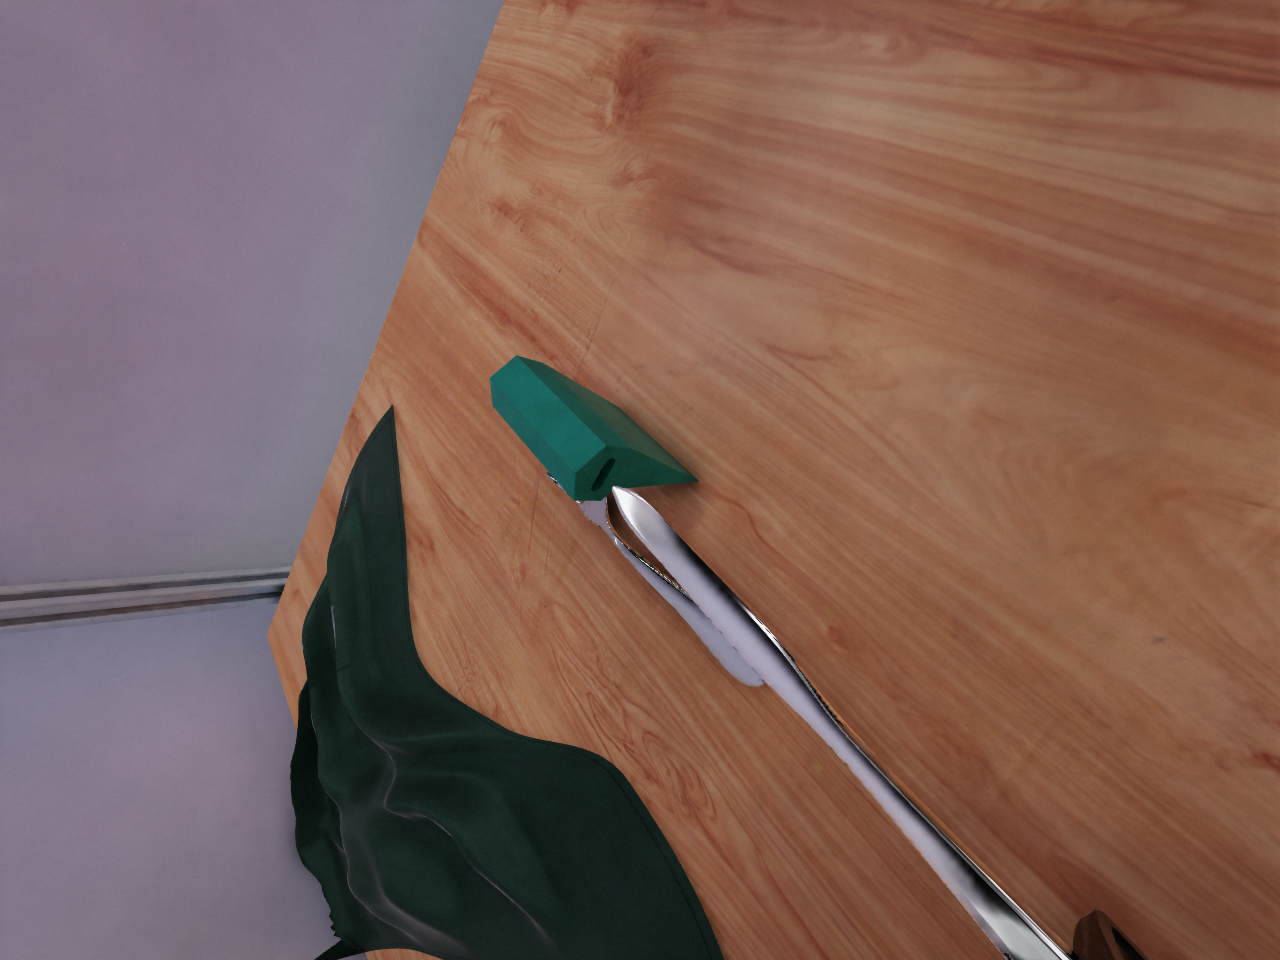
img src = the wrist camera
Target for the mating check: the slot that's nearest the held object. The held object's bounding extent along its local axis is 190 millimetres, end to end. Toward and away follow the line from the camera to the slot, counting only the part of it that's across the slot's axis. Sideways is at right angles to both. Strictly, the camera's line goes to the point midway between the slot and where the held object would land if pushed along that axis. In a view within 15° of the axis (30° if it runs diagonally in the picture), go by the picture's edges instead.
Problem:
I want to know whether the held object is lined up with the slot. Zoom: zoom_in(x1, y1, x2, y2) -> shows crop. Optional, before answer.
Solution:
zoom_in(530, 390, 700, 560)
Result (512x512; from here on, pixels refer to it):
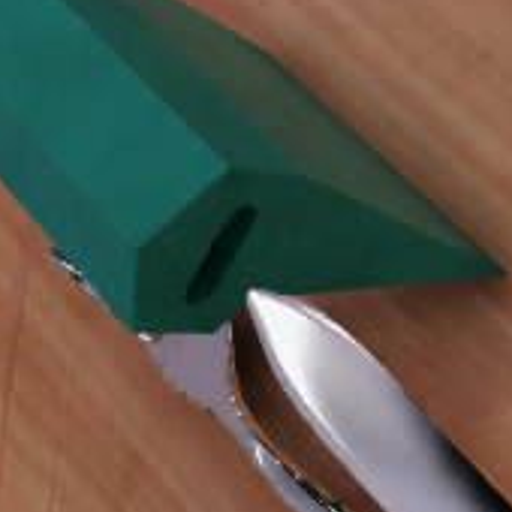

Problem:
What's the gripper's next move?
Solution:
Move the held object 0.0048 m further from the camera. Then slide it straight in.
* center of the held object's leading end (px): (251,293)
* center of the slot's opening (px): (220,255)
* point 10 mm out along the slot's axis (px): (270,308)
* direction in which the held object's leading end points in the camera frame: [-0.59, -0.62, 0.51]
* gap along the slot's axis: 0.0099 m
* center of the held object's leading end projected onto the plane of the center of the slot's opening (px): (202,240)
